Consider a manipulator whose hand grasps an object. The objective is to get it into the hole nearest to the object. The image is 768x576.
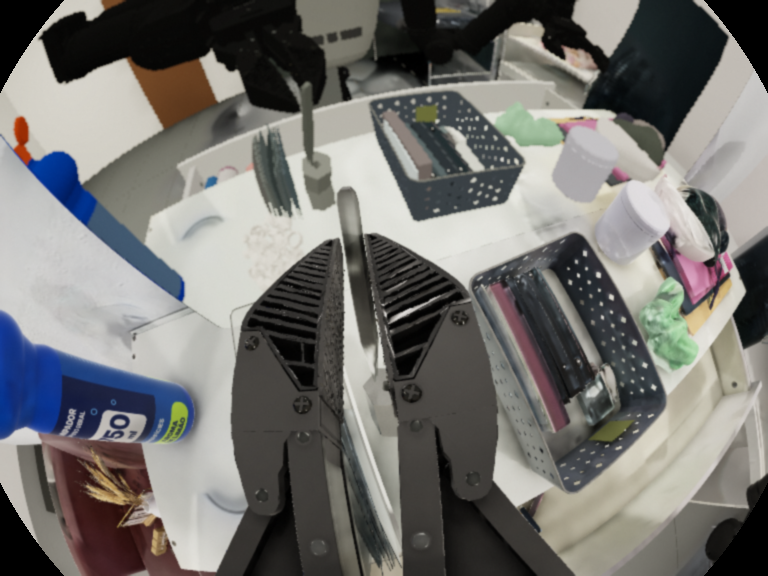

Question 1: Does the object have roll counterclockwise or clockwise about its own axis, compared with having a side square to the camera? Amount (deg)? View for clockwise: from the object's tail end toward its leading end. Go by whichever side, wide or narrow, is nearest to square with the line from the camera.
Hard to tell from this view: somewhere between 44° clockwise and 15° clockwise. I'd look again from closer, or from another side.
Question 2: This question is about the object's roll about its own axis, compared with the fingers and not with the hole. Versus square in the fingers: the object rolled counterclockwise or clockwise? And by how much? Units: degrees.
Unclear from this view: somewhere between 30° clockwise and 1° clockwise. A closer look or another angle would help.
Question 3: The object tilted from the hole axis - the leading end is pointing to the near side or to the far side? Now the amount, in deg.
Far side, 2°
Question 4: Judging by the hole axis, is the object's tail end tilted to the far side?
No
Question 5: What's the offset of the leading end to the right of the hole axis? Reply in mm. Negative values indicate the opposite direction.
-7
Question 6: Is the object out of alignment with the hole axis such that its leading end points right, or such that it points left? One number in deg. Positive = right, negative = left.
-1
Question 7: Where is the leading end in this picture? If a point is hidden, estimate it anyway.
(376, 378)
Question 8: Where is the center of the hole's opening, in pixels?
(388, 385)
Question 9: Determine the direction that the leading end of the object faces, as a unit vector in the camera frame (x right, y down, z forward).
[0.08, 0.79, 0.61]
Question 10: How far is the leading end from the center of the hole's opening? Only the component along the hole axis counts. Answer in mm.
9 mm
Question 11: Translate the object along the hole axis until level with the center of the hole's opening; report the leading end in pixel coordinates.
(377, 386)
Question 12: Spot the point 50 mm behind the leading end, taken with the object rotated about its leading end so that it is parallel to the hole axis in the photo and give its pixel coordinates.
(364, 320)
